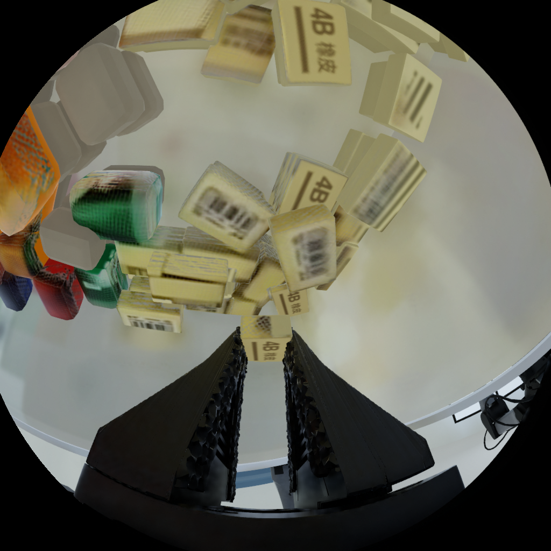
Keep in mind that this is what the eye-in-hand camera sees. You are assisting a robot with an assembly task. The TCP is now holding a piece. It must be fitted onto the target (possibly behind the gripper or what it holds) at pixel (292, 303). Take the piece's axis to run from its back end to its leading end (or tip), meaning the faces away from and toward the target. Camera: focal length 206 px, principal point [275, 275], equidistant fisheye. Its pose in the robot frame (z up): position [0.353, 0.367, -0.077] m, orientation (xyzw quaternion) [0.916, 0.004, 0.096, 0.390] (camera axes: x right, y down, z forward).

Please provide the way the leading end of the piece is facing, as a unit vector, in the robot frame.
[0.11, 0.04, -0.99]
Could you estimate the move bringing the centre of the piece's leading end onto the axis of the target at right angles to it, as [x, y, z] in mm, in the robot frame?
[16.4, 1.2, 0.0]
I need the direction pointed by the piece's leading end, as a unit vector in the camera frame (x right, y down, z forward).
[-0.06, -0.75, 0.66]
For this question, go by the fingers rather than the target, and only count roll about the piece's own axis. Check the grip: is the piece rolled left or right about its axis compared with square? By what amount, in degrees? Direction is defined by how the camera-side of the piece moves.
0 degrees
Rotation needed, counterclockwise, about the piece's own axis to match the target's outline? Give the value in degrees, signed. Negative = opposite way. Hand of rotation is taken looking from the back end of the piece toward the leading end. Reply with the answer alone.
14
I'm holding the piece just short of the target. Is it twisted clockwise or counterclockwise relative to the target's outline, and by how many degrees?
Clockwise, 14 degrees.
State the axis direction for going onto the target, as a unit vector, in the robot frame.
[0.00, 0.00, -1.00]
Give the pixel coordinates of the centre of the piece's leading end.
[265, 331]
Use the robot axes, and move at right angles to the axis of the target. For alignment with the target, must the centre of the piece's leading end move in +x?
Yes
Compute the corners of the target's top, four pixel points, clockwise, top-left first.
[269, 292], [306, 282], [310, 312], [280, 320]
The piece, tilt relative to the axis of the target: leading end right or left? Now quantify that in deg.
Right, 7 degrees
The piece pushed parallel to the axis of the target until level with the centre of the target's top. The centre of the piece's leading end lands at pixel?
[261, 307]
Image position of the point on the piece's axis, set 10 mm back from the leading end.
[266, 350]
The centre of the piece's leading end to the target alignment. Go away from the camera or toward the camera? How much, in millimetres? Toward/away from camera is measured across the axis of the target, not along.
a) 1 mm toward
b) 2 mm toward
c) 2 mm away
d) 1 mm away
c
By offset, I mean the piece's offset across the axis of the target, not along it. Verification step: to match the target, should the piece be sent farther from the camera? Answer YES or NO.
YES
